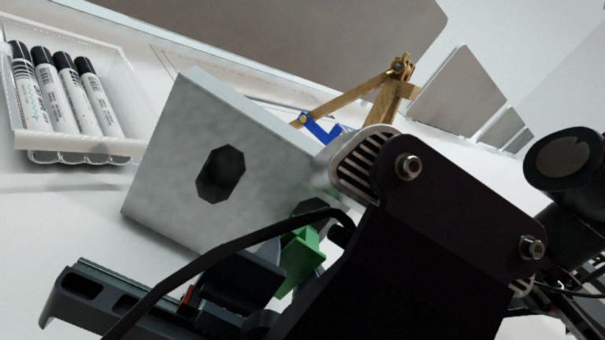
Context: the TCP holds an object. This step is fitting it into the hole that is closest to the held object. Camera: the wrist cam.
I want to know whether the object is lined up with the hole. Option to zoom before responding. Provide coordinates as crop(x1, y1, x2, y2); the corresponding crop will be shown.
crop(240, 180, 350, 290)
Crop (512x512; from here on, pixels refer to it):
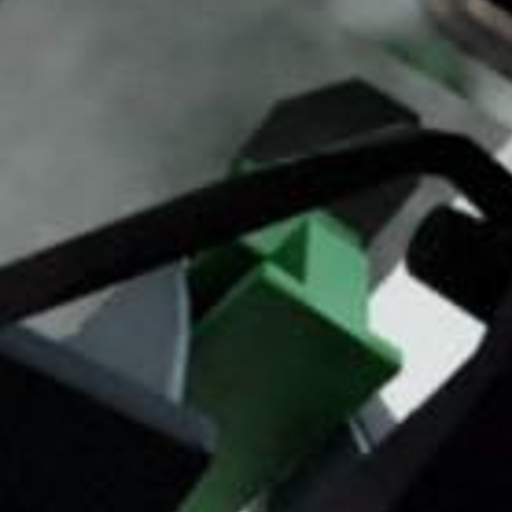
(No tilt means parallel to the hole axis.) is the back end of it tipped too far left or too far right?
right
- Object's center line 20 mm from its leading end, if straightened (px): [225, 353]
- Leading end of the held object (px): [243, 255]
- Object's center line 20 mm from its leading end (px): [231, 351]
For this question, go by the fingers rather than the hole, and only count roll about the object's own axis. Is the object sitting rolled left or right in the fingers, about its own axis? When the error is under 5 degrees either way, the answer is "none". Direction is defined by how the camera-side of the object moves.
Right
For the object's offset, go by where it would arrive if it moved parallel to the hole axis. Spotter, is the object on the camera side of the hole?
No
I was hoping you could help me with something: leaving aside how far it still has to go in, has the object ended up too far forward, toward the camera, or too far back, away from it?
back
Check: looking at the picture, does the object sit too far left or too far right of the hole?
Too far left
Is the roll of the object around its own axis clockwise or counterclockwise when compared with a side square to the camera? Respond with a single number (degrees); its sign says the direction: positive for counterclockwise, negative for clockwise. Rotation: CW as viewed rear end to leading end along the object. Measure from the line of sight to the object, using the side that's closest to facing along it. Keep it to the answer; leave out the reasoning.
-32
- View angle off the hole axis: 37 degrees
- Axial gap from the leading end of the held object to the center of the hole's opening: 0.0043 m
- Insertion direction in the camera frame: [0.10, -0.45, 0.89]
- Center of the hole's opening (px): [299, 205]
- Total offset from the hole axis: 0.0096 m
